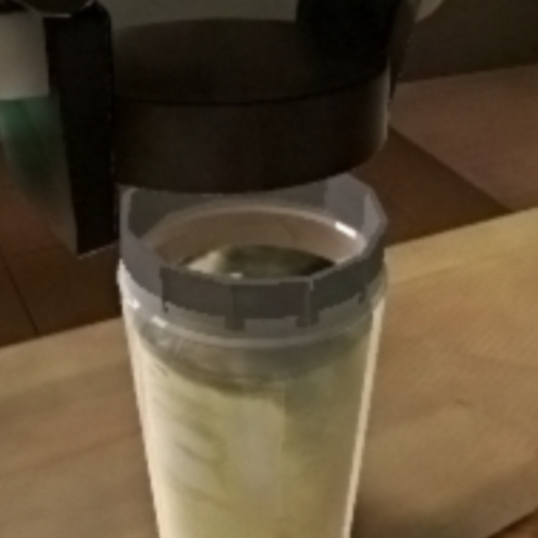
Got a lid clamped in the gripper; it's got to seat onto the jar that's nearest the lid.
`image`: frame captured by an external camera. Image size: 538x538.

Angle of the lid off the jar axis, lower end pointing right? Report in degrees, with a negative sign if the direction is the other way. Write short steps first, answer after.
Lower end at x=231, y=134
10 mm back along its center line: x=226, y=72
If it were straight, that would be at x=230, y=74
The difference has a component of 4.2 px left
At about 6.39 px/mm, that's 4.2 / 6.39 = 0.7 mm
Its top leans asin(0.7 / 10) = 4° that way, so its lower end points right
Final answer: +4
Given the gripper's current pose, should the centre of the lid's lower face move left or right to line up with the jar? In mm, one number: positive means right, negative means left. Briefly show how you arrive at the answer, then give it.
Lower end at x=231, y=134, jar at x=256, y=207
Gap along the axis ≈ 10.9 mm
Pushed straight on, it lands at x=233, y=192
Its miss has a component of 22.9 px left
Scale that way ≈ 5.76 px/mm
Offset = 22.9 / 5.76 = 4.0 mm
Final answer: +4.0
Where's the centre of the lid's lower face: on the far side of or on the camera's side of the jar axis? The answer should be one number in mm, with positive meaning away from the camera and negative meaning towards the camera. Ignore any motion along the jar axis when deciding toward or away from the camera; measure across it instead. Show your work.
Lower end at x=231, y=134, jar at x=256, y=207
Gap along the axis ≈ 10.9 mm
Pushed straight on, it lands at x=233, y=192
Its miss has a component of 14.5 px away from the camera
Scale that way ≈ 2.81 px/mm
Offset = 14.5 / 2.81 = 5.2 mm
Final answer: +5.2
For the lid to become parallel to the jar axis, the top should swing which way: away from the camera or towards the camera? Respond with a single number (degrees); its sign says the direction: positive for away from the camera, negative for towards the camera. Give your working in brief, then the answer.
If it were straight, the lid would be seen about 66° from end-on
It's seen about 70° from end-on
Its top leans 70 - 66 = 4° away from the camera, so its lower end points towards the camera
Final answer: -4
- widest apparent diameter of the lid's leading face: 318 px
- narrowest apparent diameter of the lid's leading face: 113 px
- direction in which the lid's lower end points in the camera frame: [-0.03, 0.79, 0.62]
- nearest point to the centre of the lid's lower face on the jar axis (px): x=256, y=148
